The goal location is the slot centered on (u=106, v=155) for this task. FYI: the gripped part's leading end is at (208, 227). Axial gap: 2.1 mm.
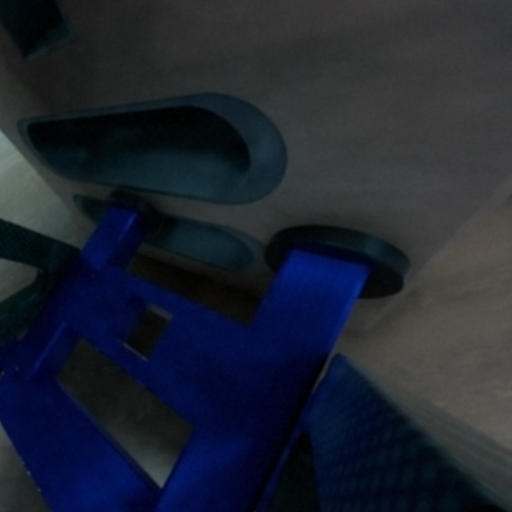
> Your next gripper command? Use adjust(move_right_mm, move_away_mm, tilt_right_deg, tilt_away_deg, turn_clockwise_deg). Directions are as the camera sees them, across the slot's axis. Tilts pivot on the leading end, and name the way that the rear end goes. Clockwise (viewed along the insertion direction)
adjust(-36.1, 0.1, -1, -1, -1)

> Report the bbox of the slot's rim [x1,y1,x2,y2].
[27, 106, 250, 197]

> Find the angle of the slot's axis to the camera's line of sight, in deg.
60

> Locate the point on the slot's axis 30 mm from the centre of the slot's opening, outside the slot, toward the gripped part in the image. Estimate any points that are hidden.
(47, 236)

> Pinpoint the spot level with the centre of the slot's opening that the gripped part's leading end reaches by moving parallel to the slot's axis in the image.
(212, 221)

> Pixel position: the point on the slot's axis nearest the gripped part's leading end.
(102, 160)

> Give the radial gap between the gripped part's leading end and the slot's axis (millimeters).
36.1
